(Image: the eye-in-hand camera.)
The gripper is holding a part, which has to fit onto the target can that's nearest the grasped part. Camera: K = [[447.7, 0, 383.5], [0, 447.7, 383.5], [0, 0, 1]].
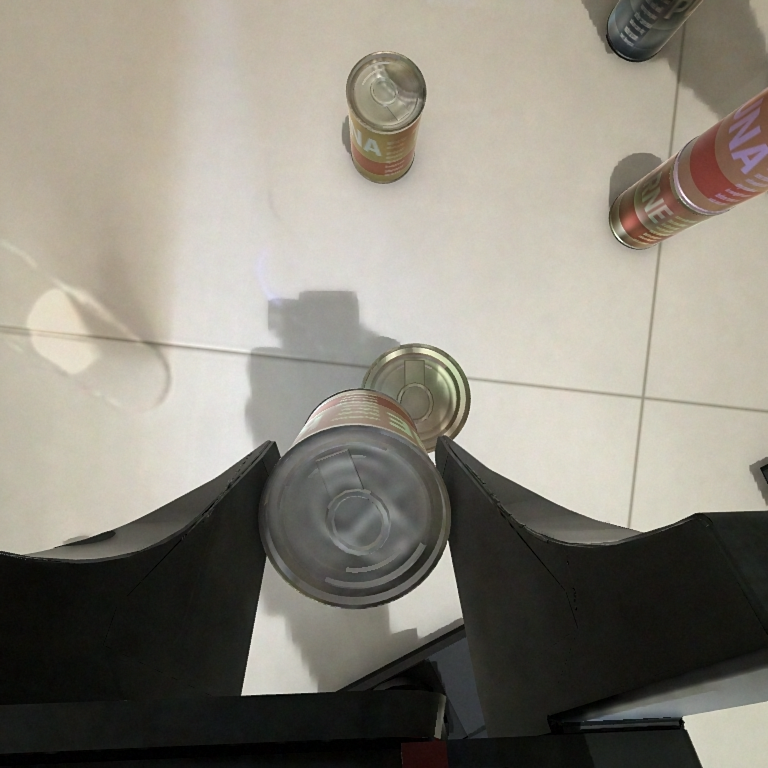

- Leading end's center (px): (360, 446)
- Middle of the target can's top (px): (415, 399)
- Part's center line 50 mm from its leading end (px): (356, 482)
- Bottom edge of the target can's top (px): (415, 455)
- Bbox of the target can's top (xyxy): [359, 342, 470, 455]
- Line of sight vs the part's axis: 15°
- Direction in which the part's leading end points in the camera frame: [-0.03, -0.12, 0.99]
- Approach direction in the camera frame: [-0.04, -0.01, 1.00]
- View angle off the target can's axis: 7°
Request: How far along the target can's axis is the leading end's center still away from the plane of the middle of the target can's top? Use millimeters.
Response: Can't tell exactly from nearly end-on: about 0 to 17 mm. A look from the side would help.
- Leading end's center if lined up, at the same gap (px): (417, 399)
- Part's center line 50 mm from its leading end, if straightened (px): (358, 467)
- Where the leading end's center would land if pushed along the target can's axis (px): (360, 443)
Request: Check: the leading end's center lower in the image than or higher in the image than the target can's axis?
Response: Lower
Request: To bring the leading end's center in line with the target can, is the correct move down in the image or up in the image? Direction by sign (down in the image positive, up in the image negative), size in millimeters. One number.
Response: -21
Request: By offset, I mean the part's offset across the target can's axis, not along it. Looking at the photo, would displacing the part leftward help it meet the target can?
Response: No
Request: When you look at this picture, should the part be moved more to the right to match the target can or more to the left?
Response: right
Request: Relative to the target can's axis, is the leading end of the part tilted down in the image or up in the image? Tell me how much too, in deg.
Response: Up, 6°
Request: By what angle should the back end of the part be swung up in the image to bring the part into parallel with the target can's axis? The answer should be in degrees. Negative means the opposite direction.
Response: 6
